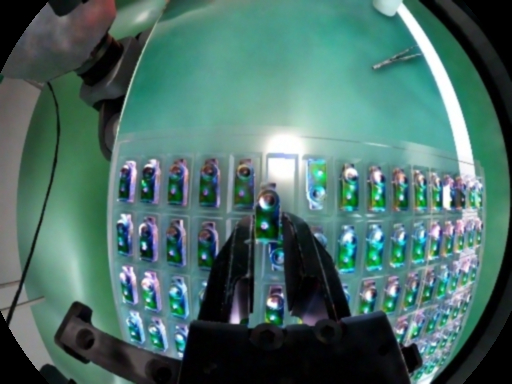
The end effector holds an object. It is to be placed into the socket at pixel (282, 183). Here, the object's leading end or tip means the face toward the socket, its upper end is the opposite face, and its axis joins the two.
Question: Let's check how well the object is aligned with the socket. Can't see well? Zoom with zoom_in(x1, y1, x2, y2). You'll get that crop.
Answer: zoom_in(150, 90, 350, 290)
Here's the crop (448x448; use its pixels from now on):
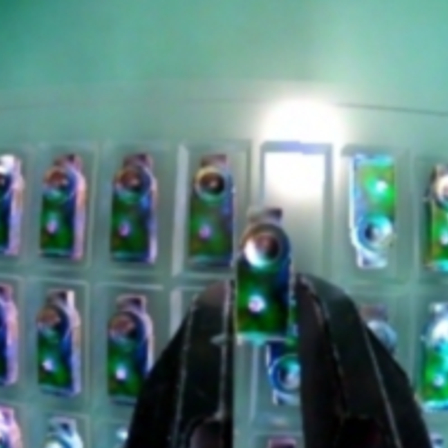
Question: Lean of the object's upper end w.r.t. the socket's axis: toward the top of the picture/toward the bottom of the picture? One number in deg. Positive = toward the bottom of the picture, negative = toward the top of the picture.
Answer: 6
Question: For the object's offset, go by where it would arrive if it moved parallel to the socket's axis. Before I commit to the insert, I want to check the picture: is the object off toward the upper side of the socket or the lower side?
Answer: It's off toward the lower side in the picture.
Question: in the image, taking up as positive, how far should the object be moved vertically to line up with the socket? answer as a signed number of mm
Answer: +17.5 mm
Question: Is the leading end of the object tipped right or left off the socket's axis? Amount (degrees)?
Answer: Left, 3 deg
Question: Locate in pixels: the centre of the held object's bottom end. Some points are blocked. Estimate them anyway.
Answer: (262, 272)
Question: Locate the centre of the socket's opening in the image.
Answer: (295, 210)
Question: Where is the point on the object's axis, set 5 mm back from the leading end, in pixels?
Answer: (263, 275)
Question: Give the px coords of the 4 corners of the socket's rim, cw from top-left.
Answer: (260, 139), (333, 142), (331, 283), (255, 281)
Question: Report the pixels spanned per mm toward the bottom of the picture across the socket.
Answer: 3.5
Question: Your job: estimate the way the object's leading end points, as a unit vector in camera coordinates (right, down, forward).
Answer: [0.00, -0.01, 1.00]
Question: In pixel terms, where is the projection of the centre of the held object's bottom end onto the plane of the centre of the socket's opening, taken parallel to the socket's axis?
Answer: (261, 272)
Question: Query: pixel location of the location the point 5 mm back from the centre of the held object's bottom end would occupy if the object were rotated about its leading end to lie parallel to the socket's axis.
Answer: (262, 272)
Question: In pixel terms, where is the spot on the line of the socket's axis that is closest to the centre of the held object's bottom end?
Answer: (300, 203)
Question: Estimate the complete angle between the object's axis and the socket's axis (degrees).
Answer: 6 deg
